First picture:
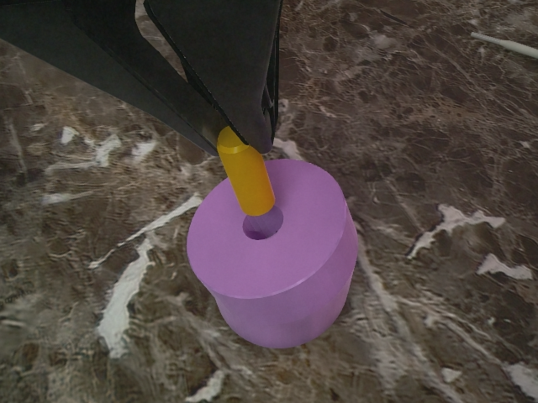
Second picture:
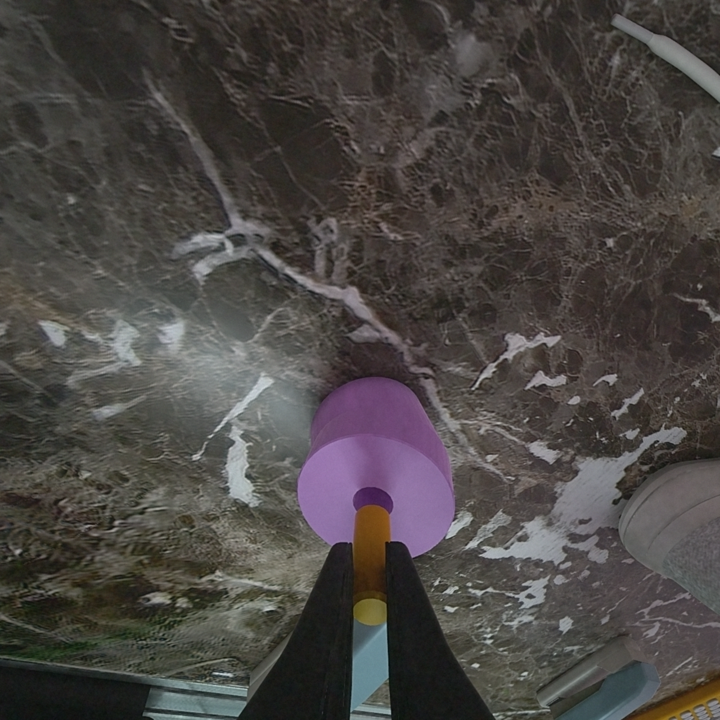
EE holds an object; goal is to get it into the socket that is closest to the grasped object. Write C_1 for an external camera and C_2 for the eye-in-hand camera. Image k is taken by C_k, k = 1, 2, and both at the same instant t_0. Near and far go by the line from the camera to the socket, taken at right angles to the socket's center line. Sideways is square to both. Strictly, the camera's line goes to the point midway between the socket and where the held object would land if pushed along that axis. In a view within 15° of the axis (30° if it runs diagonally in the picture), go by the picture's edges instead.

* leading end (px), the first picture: (258, 203)
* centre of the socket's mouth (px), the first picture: (262, 221)
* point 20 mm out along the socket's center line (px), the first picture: (241, 185)
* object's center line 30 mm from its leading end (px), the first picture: (235, 140)
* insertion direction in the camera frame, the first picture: [0.32, 0.60, 0.73]
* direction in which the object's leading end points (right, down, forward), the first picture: [0.20, 0.61, 0.76]
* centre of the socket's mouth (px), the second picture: (372, 503)
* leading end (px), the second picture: (372, 516)
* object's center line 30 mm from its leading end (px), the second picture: (371, 604)
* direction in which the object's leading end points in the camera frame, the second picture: [0.04, -0.33, 0.94]
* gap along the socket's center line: 7.9 mm
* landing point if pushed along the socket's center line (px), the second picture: (375, 499)
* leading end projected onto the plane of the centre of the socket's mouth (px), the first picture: (266, 217)

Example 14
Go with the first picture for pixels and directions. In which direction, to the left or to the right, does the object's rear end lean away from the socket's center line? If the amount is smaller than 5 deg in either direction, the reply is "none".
right

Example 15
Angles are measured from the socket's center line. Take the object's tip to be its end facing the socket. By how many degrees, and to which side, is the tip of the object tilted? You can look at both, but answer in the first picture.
6° to the left

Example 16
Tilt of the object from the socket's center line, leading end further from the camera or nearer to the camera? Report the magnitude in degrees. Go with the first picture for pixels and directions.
further, 3 deg

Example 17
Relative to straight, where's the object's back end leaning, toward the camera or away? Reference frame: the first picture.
It's leaning toward the camera.

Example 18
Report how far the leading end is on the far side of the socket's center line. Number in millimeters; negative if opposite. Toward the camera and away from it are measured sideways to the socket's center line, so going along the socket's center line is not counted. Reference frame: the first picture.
1.1

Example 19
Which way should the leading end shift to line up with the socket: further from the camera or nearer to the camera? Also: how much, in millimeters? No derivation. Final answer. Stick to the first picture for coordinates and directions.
nearer, 1.1 mm

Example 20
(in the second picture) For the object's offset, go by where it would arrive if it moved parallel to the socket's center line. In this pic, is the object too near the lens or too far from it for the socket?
Too near

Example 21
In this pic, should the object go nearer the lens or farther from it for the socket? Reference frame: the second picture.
Farther

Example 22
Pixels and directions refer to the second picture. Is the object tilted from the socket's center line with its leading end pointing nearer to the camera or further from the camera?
further

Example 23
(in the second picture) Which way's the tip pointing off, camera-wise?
Away from the camera.
